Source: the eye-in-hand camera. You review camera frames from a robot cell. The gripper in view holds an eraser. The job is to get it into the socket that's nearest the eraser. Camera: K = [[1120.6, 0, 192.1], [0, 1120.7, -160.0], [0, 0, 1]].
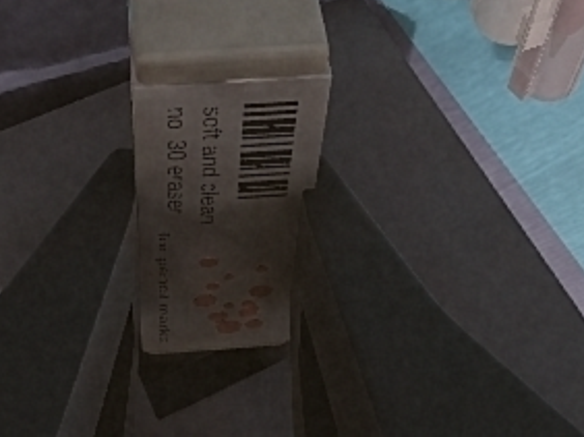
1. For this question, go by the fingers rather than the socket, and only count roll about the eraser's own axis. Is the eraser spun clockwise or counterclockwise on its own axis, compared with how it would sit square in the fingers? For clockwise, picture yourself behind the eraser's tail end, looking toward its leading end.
counterclockwise

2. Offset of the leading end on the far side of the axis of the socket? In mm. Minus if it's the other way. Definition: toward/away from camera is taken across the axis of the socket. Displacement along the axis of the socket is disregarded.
-1.6

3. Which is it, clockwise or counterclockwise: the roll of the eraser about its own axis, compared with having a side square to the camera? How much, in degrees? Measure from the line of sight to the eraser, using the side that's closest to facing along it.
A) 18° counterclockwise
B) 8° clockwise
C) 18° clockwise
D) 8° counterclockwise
D

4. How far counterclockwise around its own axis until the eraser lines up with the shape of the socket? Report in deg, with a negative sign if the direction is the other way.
20

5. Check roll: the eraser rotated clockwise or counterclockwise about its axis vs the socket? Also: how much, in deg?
20° clockwise

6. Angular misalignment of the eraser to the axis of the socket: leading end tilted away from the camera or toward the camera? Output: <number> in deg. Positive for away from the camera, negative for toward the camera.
-5

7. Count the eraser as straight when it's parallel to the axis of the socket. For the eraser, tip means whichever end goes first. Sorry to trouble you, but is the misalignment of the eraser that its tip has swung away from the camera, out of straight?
No

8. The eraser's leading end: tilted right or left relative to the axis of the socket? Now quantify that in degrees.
0°

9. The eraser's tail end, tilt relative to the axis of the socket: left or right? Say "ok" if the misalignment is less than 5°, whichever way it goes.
ok

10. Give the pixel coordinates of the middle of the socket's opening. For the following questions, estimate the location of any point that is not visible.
(210, 329)

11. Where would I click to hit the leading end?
(212, 310)

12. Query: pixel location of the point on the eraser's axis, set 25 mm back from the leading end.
(218, 186)

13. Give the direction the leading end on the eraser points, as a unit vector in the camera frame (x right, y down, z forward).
[-0.01, 0.76, 0.65]

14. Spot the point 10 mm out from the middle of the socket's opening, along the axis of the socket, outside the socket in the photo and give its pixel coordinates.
(211, 296)

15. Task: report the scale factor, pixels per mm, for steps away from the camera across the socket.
8.6

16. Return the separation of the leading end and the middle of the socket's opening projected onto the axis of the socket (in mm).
9.9

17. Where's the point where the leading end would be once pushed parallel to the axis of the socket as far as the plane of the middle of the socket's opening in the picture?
(211, 343)
